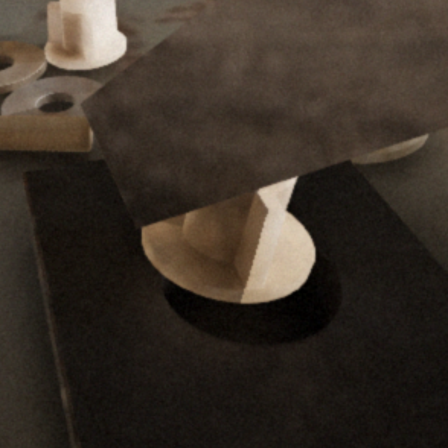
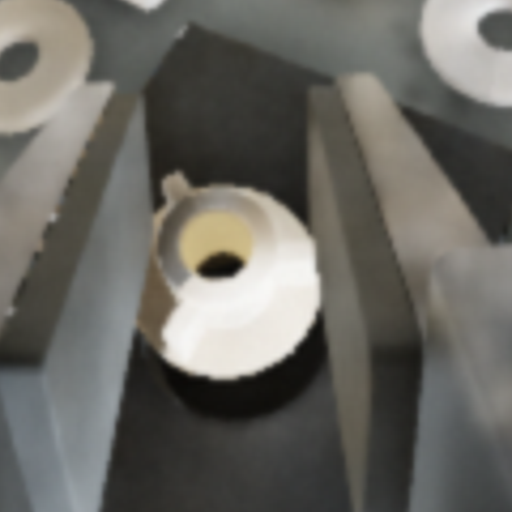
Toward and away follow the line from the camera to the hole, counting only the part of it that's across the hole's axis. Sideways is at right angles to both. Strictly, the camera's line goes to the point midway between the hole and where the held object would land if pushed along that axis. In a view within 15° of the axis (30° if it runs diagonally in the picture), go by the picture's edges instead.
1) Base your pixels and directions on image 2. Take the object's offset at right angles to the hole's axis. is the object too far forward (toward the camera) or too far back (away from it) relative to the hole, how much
too far back, 4.2 mm
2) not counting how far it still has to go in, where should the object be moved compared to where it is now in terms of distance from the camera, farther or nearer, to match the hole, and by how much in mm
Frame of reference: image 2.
nearer, 4.2 mm
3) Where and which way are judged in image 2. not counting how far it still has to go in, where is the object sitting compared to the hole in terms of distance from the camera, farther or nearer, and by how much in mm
farther, 4.2 mm
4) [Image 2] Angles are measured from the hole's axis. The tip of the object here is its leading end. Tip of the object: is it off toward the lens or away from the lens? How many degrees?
Away from the lens, 7°
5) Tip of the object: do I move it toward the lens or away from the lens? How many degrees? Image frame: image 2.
Toward the lens, 7°
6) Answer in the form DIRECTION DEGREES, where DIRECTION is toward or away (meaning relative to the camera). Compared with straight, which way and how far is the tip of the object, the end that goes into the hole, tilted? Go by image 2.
away 7
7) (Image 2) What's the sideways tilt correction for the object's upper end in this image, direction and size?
Left, 4°
